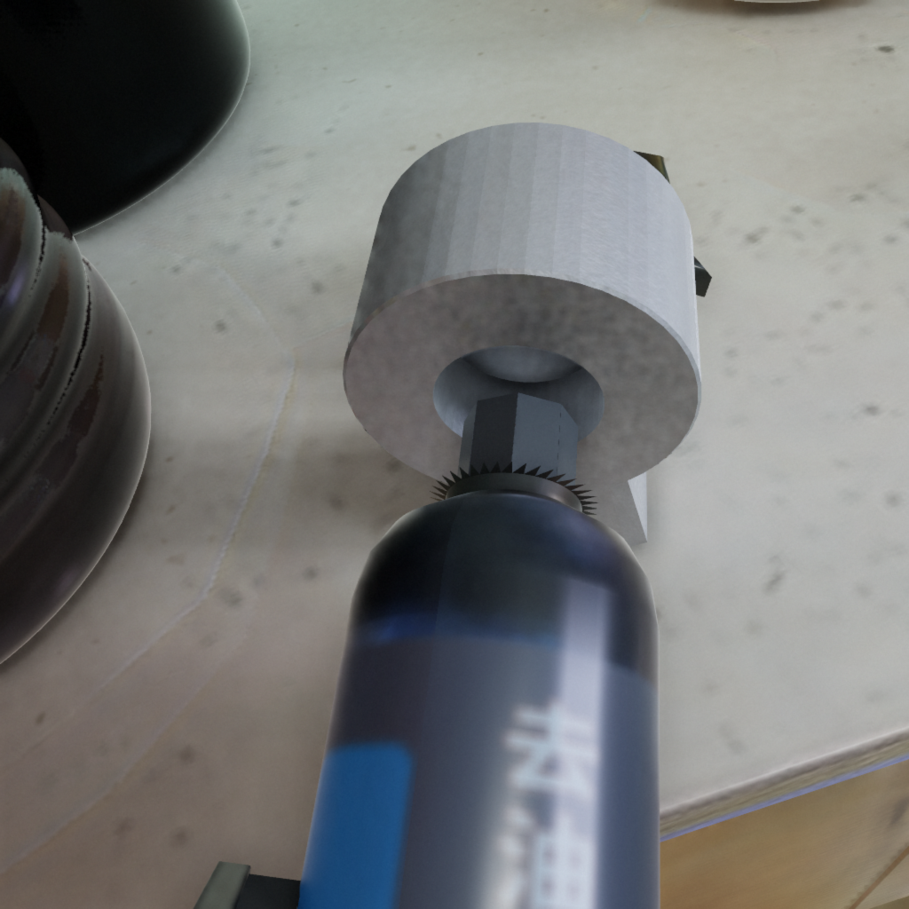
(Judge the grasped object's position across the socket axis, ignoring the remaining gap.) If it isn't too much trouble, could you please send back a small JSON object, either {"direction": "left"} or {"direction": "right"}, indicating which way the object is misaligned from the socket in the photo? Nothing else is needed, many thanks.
{"direction": "right"}
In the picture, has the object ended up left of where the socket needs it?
No
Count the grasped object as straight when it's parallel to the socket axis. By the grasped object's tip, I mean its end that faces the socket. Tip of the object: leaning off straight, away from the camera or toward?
Toward
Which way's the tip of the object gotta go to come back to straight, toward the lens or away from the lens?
Away
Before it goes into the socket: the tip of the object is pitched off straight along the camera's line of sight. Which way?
Toward the lens
